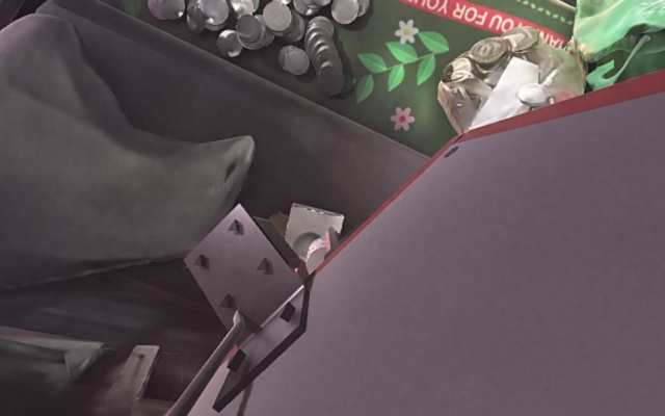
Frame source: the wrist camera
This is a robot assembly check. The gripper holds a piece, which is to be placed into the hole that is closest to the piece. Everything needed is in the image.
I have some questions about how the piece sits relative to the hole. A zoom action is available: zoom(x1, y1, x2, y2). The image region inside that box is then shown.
zoom(260, 180, 370, 290)
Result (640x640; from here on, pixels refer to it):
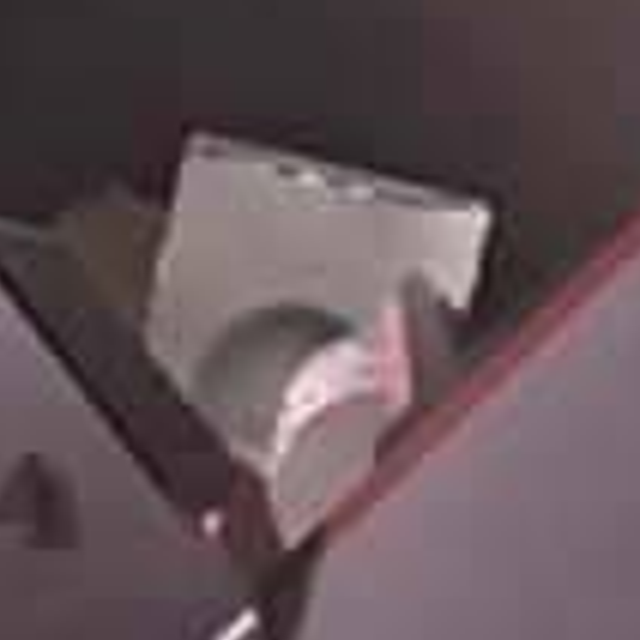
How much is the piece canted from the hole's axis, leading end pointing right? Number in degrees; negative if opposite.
-1.2
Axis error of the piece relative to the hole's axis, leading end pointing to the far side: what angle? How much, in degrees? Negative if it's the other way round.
-0.3
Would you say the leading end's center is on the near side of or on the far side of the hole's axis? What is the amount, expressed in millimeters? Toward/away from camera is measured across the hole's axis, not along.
5.0 mm to the near side
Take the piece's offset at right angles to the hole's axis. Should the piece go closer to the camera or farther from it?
Farther
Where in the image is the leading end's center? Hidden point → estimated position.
(377, 429)
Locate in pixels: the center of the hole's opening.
(285, 393)
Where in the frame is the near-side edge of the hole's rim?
(298, 301)
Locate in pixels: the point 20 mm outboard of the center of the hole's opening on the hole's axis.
(273, 439)
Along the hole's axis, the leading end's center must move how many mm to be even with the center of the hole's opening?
Unclear at this size: roughly 11 to 32 mm. A closer look would settle it.
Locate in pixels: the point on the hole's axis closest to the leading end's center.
(270, 452)
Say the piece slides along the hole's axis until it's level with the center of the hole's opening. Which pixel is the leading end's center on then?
(378, 372)
